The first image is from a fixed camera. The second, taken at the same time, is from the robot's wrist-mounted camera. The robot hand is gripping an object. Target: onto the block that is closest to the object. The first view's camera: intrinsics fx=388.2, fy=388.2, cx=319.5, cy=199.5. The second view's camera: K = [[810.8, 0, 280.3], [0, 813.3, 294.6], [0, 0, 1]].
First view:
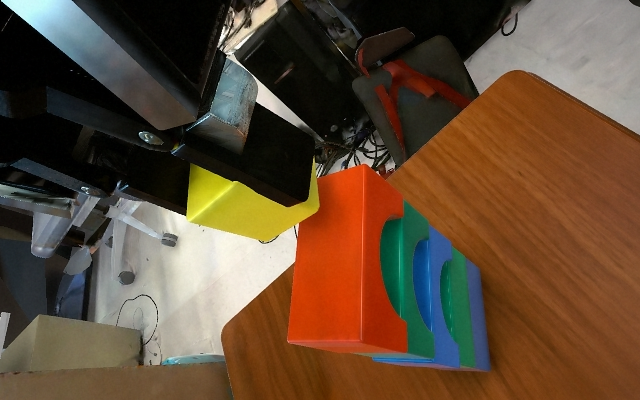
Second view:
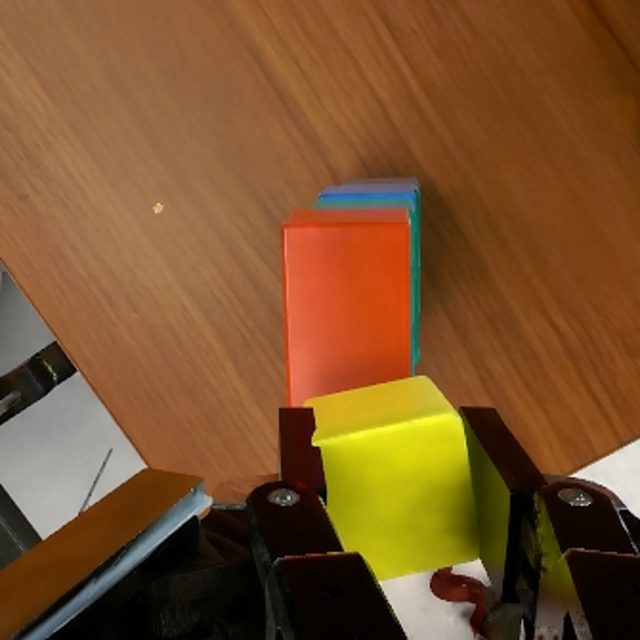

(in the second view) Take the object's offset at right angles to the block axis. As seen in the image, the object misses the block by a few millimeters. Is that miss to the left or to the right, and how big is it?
To the right, 9 mm

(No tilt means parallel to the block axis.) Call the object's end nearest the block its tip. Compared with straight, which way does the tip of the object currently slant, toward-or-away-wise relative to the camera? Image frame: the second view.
Away from the camera

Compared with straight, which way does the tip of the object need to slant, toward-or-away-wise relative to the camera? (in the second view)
Toward the camera

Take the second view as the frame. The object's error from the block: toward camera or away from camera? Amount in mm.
Away from camera, 17 mm.

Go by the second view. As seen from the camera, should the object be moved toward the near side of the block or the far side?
near

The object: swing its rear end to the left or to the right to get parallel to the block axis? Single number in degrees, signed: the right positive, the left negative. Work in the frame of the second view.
-9

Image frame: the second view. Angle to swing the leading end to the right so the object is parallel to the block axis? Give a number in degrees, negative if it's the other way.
9

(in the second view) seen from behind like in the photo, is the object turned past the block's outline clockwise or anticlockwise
anticlockwise
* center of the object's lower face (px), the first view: (289, 190)
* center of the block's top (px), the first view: (326, 249)
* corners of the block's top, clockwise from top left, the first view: (301, 181), (365, 161), (362, 343), (285, 343)
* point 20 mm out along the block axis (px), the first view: (287, 229)
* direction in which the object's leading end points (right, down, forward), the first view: [0.73, 0.27, 0.63]
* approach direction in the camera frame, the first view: [0.60, 0.38, 0.70]
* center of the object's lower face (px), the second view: (376, 449)
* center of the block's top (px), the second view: (347, 352)
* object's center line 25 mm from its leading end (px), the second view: (395, 492)
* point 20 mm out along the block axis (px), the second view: (342, 379)
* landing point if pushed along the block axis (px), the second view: (377, 424)
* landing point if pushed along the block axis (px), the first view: (314, 206)

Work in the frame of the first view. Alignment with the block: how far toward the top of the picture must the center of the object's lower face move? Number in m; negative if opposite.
-0.011

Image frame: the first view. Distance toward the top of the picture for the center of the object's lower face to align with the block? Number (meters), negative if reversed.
-0.011

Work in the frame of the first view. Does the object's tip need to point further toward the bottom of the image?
Yes

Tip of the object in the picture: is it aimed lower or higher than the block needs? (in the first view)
higher
